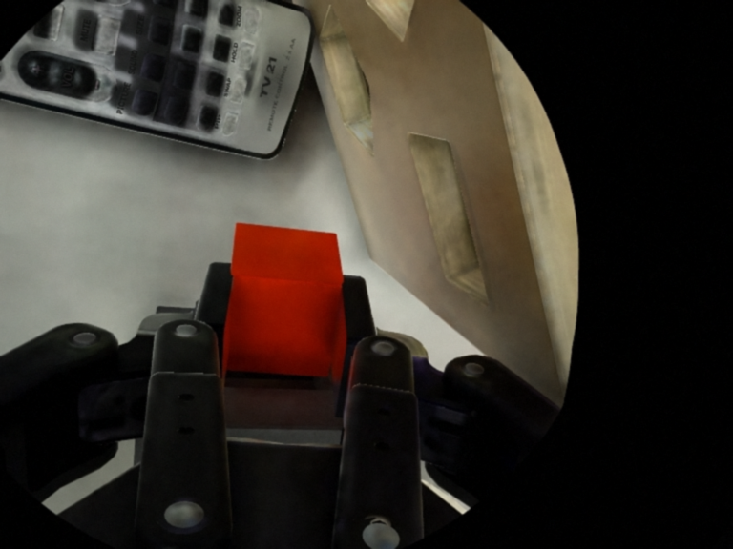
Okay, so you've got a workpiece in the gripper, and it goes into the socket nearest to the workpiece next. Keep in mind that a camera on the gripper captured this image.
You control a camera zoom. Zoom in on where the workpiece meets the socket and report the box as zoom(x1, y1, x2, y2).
zoom(120, 160, 410, 450)
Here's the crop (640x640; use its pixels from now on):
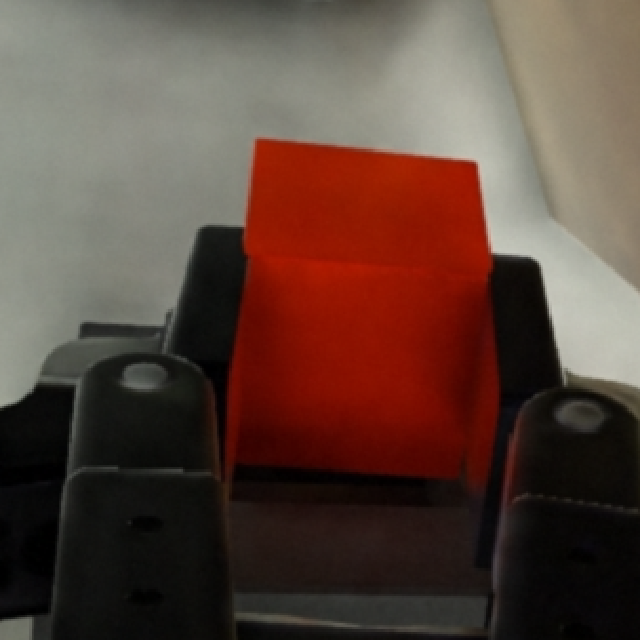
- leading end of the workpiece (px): (342, 401)
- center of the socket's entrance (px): (338, 458)
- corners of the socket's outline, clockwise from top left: (218, 412), (432, 421), (472, 508), (226, 501)
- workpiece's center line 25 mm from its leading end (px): (365, 237)
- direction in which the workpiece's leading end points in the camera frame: [-0.18, 0.85, 0.49]

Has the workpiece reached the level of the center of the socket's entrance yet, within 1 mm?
no
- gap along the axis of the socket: 9 mm
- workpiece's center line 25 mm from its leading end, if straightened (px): (362, 215)
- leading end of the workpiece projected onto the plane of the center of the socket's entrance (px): (335, 465)

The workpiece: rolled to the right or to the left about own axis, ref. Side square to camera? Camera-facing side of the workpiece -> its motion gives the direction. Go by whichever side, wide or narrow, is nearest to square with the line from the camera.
right

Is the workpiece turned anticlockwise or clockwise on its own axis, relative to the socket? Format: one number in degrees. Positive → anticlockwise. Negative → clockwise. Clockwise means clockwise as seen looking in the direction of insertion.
-4

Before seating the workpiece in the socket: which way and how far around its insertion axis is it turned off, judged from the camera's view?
clockwise 4°

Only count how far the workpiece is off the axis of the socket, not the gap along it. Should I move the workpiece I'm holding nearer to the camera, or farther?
I should move it farther.

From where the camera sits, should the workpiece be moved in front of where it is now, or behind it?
behind

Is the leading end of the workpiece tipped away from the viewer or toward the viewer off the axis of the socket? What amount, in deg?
away, 17 degrees

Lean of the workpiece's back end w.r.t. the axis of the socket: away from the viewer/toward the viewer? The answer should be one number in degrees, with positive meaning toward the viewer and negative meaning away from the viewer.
+17
